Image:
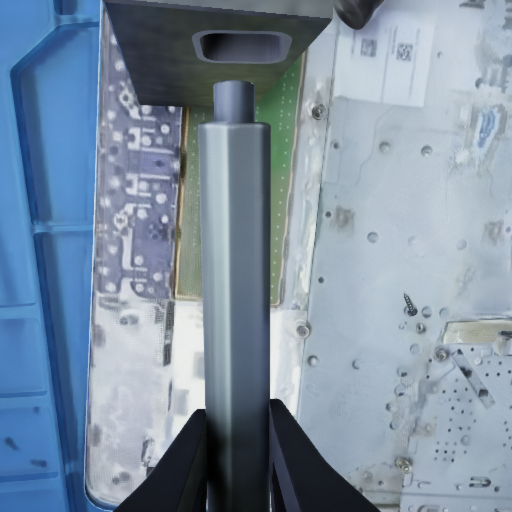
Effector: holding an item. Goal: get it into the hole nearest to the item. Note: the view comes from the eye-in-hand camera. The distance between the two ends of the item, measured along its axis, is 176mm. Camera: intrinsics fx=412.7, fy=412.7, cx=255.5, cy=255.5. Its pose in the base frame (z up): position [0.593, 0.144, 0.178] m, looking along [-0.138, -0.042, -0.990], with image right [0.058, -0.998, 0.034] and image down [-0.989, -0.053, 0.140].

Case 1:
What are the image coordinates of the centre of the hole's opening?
(241, 48)
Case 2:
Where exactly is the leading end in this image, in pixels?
(234, 85)
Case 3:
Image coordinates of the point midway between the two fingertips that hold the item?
(238, 422)
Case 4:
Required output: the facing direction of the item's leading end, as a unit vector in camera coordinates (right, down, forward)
[0.00, -0.99, -0.16]
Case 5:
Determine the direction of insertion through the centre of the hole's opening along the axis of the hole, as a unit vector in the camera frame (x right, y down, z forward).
[0.00, -0.99, -0.14]
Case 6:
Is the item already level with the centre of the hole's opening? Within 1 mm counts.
No
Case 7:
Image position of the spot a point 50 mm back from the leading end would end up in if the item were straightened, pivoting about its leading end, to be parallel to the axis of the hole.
(235, 292)
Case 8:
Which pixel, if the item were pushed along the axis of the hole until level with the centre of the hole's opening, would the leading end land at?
(234, 48)
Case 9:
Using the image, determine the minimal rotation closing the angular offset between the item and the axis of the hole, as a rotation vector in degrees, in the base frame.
[0, 1, 0]
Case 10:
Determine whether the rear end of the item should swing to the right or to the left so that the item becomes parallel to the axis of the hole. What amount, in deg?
0 degrees
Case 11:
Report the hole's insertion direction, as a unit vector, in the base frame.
[1.00, 0.06, 0.00]
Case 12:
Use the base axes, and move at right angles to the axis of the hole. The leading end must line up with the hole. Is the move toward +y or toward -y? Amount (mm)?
-y, 2 mm
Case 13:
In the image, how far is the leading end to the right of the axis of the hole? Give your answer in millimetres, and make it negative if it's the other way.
-2
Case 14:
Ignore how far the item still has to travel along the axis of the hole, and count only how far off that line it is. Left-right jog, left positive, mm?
-2 mm
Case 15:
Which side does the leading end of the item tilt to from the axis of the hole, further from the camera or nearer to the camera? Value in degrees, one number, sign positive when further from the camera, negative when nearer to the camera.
-1
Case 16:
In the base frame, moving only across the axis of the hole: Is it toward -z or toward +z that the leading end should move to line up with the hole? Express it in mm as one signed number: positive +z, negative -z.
0
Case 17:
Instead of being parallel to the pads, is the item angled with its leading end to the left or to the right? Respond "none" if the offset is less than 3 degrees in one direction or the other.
none
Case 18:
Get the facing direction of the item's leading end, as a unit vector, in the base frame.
[1.00, 0.06, 0.02]
